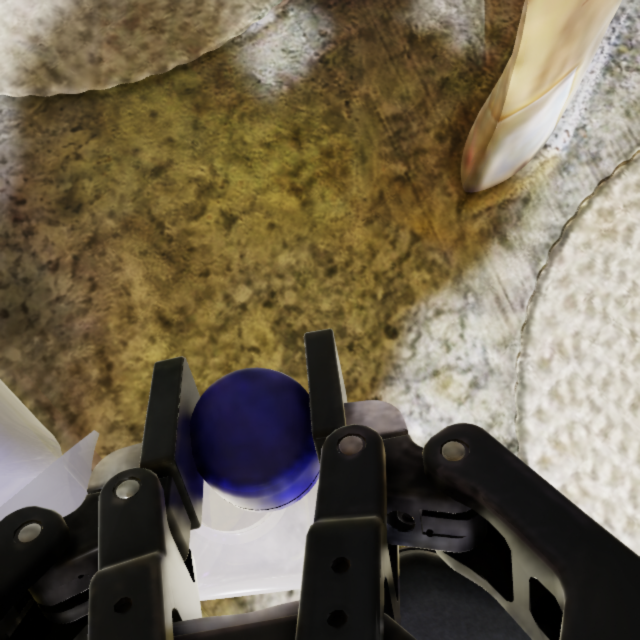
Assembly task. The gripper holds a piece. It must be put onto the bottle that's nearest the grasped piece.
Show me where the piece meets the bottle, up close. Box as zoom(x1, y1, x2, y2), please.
zoom(80, 260, 430, 610)
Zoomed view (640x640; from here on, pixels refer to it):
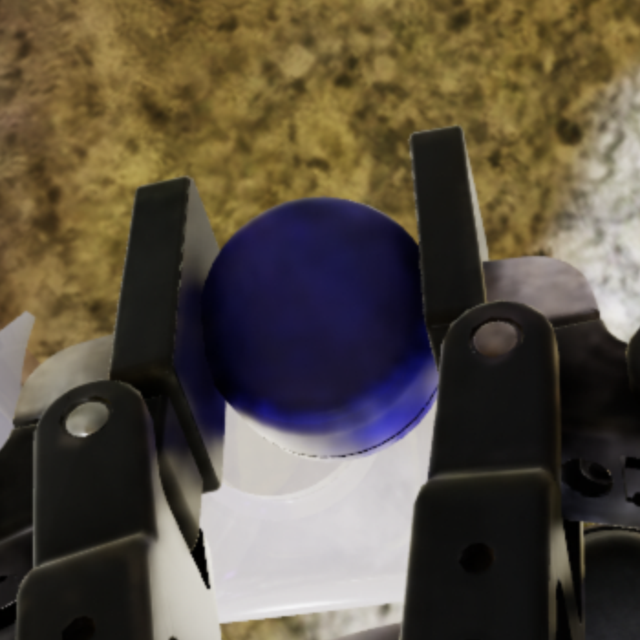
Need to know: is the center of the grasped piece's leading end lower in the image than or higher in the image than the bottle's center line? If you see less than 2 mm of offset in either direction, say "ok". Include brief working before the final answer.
Lower end at (339, 345), bottle at (272, 396)
Gap along the axis ≈ 5.0 mm
Pushed straight on, it lands at (339, 349)
Its miss has a component of 47.4 px up in the image
Scale that way ≈ 7.39 px/mm
Offset = 47.4 / 7.39 = 6.4 mm
So: Higher
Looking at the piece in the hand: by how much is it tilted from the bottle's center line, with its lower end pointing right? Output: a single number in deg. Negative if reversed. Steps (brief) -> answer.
Lower end at (339, 345)
20 mm back along its center line: (309, 306)
If it were straight, that would be at (336, 326)
The difference has a component of 27.1 px left
At about 8.3 px/mm, that's 27.1 / 8.3 = 3.3 mm
Its tail end leans asin(3.3 / 20) = 9° that way, so its lower end points right
So: 9
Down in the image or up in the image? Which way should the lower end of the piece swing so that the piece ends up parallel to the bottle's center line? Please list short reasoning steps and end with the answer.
Lower end at (339, 345)
20 mm back along its center line: (309, 306)
If it were straight, that would be at (336, 326)
The difference has a component of 20.6 px up in the image
At about 8.3 px/mm, that's 20.6 / 8.3 = 2.5 mm
Its tail end leans asin(2.5 / 20) = 7° that way, so its lower end points down in the image
So: Up
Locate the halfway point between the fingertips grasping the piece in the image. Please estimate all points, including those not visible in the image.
(312, 209)
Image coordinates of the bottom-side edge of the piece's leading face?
(334, 462)
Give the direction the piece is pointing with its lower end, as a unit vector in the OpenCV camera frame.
[0.11, 0.40, 0.91]
